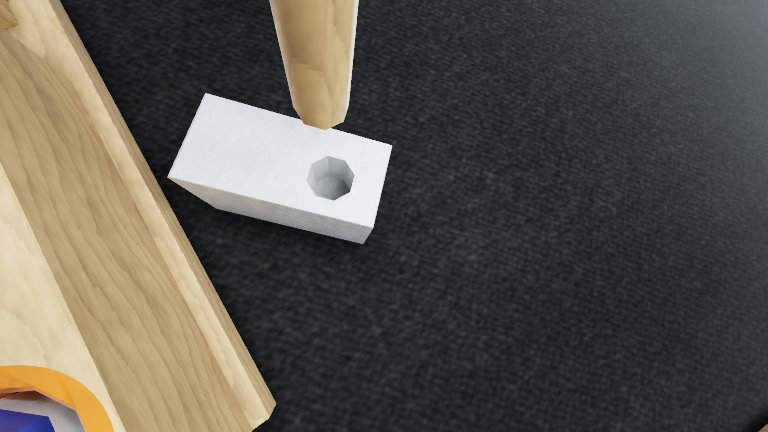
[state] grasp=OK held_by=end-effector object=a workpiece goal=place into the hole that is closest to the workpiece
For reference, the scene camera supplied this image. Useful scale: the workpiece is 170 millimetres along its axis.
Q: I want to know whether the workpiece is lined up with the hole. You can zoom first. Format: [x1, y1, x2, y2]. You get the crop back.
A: [160, 0, 510, 350]
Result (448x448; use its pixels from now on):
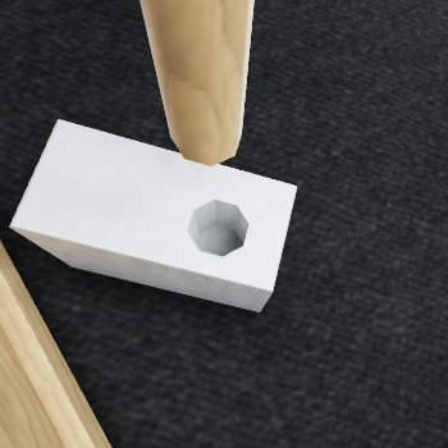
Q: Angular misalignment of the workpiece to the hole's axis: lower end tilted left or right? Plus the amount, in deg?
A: 1° left
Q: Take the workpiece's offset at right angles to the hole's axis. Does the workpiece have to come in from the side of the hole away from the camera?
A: Yes
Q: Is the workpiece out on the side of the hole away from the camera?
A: Yes
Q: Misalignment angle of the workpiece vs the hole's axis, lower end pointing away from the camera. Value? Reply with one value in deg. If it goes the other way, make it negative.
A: 1
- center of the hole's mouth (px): (218, 227)
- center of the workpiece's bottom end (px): (207, 137)
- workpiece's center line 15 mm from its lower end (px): (202, 63)
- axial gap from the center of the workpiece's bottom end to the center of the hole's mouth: 27.0 mm
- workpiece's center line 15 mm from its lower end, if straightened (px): (200, 60)
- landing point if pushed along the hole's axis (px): (212, 207)
